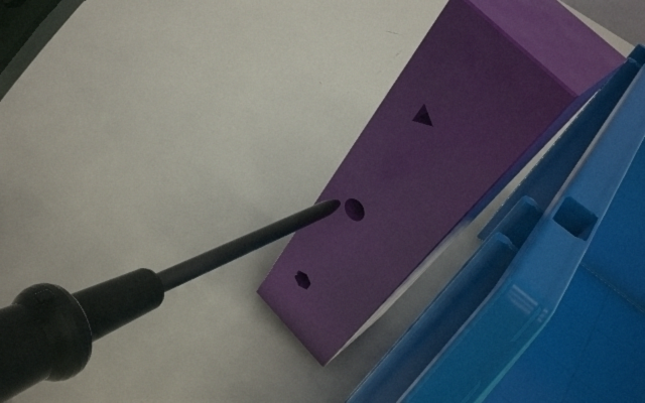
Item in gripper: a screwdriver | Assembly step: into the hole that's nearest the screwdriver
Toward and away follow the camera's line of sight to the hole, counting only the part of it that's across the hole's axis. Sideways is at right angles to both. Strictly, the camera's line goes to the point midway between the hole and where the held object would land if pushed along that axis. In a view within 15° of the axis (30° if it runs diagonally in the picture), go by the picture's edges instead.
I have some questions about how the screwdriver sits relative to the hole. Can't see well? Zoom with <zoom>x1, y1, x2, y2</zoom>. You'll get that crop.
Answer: <zoom>250, 150, 380, 280</zoom>
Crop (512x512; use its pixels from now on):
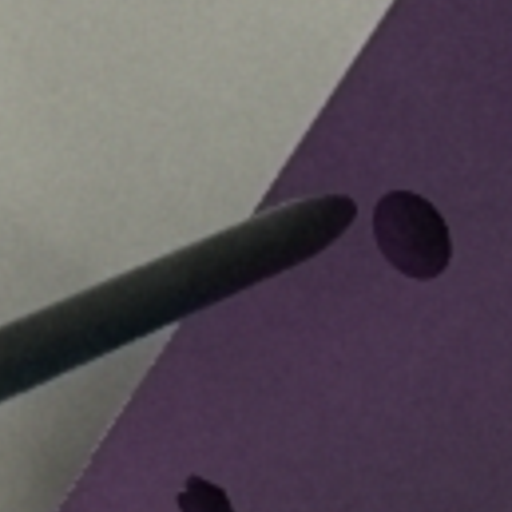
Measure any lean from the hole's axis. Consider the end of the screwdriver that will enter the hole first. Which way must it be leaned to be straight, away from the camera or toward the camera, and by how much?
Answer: Toward the camera, 7°
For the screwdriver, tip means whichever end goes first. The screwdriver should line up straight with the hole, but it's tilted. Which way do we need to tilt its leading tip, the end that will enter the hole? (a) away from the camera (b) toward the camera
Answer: b
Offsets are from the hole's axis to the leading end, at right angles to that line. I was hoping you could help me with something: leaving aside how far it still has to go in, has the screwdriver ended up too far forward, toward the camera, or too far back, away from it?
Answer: forward
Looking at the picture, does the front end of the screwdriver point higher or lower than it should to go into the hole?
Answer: lower
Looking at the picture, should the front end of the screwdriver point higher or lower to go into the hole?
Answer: higher
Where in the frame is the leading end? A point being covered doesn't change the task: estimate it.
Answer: (349, 207)
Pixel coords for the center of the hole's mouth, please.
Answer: (411, 235)
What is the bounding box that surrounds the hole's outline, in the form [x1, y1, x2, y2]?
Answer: [372, 189, 451, 280]
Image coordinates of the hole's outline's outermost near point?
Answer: (442, 216)
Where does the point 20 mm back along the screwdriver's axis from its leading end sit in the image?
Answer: (170, 288)
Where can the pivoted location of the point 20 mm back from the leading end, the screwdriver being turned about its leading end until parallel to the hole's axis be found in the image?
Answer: (158, 323)
